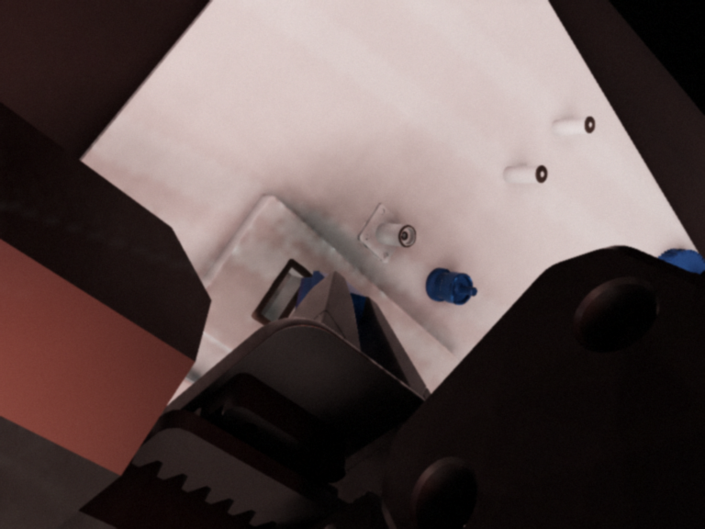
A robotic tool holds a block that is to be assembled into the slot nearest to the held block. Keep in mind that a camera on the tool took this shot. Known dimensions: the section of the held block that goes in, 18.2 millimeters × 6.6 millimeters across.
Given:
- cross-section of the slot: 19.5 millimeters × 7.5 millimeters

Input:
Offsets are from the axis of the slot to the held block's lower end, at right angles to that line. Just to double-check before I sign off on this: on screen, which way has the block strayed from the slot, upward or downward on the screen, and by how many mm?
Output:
Downward, 2 mm
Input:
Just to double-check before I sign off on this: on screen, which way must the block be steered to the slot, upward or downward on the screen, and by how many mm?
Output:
Upward, 2 mm
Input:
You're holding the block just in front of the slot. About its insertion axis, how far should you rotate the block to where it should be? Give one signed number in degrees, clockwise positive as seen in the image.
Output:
+20°
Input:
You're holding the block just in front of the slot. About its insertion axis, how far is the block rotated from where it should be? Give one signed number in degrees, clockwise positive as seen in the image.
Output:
-20°
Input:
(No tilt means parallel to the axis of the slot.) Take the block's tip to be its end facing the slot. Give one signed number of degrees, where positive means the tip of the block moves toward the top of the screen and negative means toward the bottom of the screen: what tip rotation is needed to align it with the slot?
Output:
8
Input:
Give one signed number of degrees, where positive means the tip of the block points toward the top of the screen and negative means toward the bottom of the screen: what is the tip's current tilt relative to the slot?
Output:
-8
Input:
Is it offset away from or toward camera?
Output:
Toward
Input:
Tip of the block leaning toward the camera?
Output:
No
